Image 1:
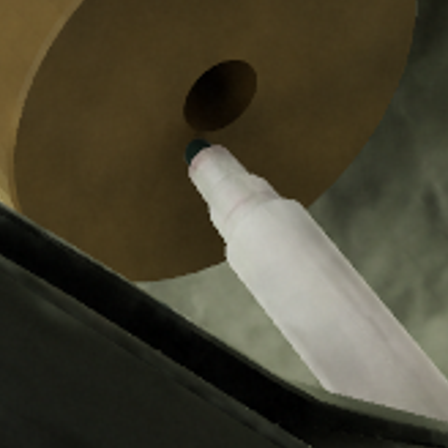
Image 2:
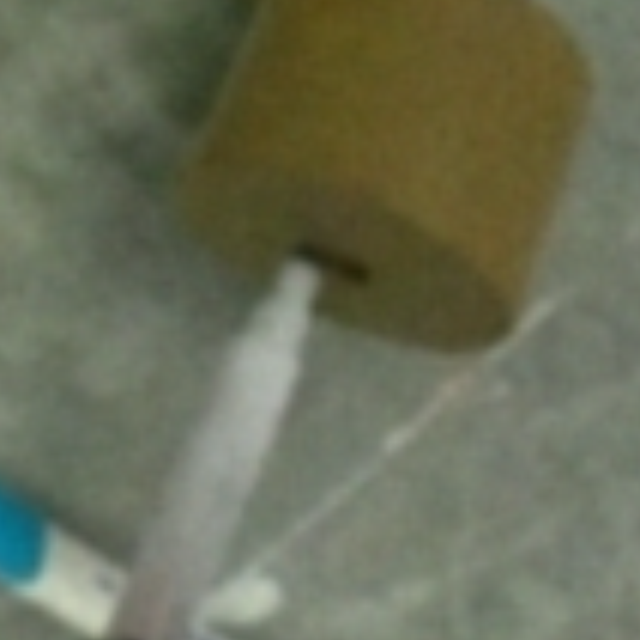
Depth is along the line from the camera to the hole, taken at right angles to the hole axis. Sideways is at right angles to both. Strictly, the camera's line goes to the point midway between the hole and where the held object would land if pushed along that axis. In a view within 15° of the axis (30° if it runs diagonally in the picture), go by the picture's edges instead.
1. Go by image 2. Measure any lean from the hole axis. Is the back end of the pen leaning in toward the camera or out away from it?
toward
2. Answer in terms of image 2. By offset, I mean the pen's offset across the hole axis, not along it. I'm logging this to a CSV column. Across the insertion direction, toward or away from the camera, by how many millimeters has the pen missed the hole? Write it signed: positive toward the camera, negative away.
3.7
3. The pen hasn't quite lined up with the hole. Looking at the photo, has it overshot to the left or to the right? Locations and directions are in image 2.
It has overshot to the left.
